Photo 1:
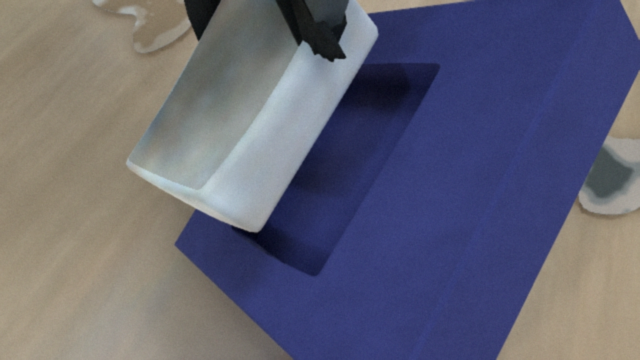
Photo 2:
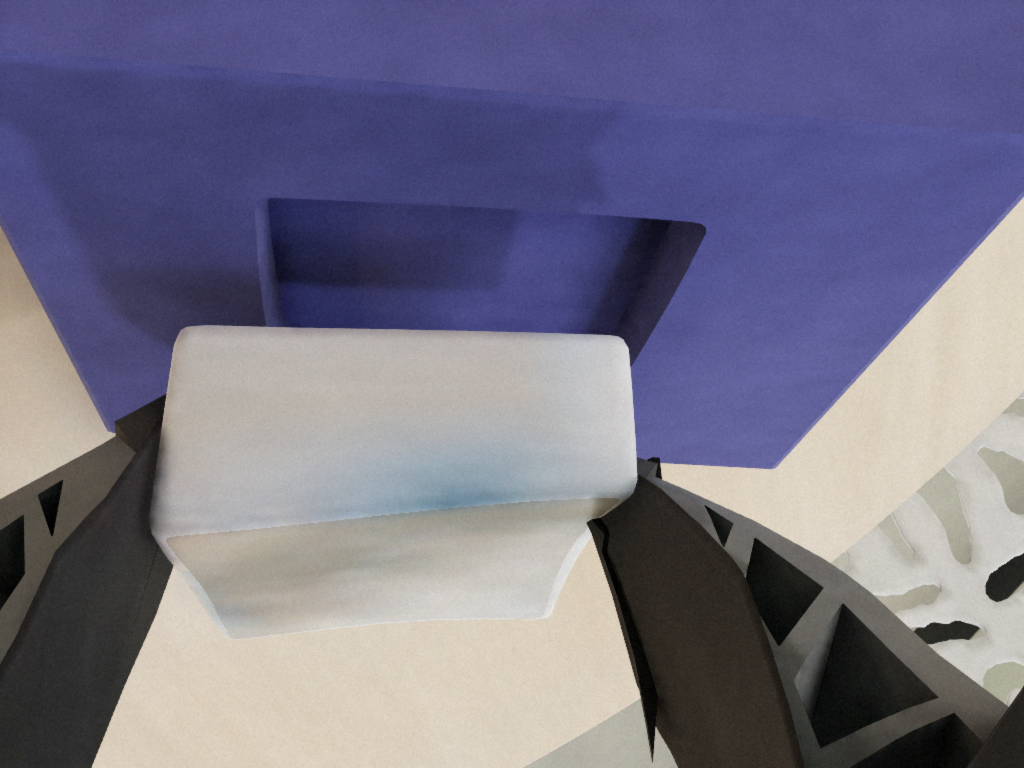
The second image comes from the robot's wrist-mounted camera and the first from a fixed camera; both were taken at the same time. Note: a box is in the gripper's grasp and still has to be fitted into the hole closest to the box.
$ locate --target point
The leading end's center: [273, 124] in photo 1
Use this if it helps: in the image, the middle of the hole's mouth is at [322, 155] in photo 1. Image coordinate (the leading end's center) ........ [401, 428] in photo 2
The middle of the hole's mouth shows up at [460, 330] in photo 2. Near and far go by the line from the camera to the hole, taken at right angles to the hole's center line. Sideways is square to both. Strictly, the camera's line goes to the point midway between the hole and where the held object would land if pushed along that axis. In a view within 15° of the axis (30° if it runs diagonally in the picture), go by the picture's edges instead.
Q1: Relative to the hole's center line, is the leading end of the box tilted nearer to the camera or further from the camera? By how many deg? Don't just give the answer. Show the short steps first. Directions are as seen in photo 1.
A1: If it were straight, the box would be seen about 63° from end-on
It's seen about 62° from end-on
Its tail end leans 63 - 62 = 1° nearer to the camera, so its leading end points further from the camera
Final answer: further, 1°
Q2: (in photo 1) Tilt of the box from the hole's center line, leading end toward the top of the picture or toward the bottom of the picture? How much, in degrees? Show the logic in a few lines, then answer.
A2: Leading end at [273, 124]
20 mm back along its center line: [219, 83]
If it were straight, that would be at [218, 84]
The difference has a component of 1.3 px toward the top of the picture
At about 3.77 px/mm, that's 1.3 / 3.77 = 0.3 mm
Its tail end leans asin(0.3 / 20) = 1° that way, so its leading end points toward the bottom of the picture
Final answer: down, 1°
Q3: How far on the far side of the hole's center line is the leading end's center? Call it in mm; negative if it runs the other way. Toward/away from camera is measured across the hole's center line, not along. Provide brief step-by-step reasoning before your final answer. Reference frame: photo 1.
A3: Photo 1: leading end at [273, 124], hole at [322, 155]
Photo 2: leading end at [401, 428], hole at [460, 330]
Let g be the gap along the axis, d the offset away from photo 1's camera, and s the offset downward in photo 1
s ≈ 1.3 mm
In photo 1 it looks 16.7 mm out along the axis: 0.84 g + 0.55 d = 16.7
In photo 2 it looks -7.4 mm across the axis (right is positive): -0.97 d - 0.26 s = -7.4
Solving: g = 15.1 mm, d = 7.3 mm
Final answer: 7.3
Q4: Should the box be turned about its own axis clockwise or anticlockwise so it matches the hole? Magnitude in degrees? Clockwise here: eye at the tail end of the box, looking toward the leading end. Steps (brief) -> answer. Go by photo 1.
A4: Across its leading end, its midline runs from [216, 218] to [326, 36]
Matched to the hole, that would run from [215, 218] to [327, 36]
So it's rolled about 1° anticlockwise
Final answer: clockwise, 1°
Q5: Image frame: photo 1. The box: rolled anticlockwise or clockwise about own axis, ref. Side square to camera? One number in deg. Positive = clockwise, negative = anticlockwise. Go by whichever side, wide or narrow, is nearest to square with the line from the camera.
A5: -13
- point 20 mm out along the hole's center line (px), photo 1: [272, 118]
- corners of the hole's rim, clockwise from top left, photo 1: [326, 62], [443, 63], [316, 289], [227, 228]
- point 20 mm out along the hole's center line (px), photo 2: [455, 465]
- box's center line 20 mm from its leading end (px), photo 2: [396, 573]
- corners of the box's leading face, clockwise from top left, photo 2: [168, 312], [629, 329], [561, 507], [235, 499]
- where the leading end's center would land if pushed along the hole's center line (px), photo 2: [407, 326]
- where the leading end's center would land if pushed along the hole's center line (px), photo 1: [309, 151]
